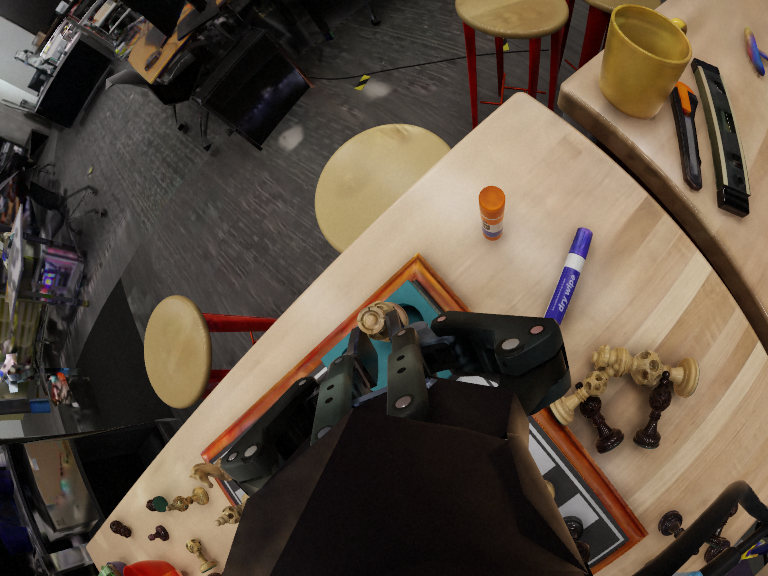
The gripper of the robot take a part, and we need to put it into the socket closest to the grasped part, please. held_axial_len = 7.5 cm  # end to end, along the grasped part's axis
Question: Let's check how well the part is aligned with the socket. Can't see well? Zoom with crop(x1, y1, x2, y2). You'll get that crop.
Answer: crop(280, 240, 430, 390)
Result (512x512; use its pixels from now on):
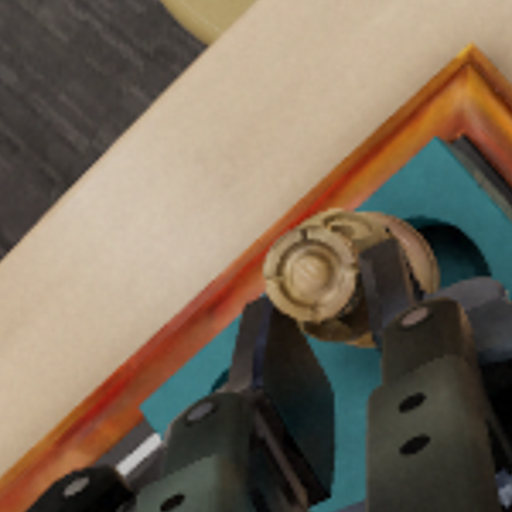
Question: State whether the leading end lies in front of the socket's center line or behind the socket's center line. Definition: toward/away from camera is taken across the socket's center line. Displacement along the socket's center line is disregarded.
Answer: behind
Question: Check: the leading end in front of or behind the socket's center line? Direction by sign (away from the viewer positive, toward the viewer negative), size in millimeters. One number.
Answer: 9.4
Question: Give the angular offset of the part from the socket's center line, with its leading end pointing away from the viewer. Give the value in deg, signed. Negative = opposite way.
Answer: 9
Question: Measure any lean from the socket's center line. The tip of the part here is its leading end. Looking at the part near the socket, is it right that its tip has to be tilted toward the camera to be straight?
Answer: Yes
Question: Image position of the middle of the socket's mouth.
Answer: [421, 288]
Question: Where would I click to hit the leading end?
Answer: [372, 279]
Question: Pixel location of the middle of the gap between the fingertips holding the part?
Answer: [345, 325]
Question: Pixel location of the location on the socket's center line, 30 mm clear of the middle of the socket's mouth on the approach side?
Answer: [383, 282]
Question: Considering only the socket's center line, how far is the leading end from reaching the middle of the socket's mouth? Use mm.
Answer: Hard to tell when looking along the axis: probably 0 to 27 mm. A look from the side would settle it.
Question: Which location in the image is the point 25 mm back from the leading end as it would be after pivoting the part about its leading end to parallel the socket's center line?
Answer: [336, 274]
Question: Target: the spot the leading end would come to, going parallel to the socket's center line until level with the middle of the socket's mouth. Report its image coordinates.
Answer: [382, 281]
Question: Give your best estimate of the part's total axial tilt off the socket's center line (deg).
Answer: 9°
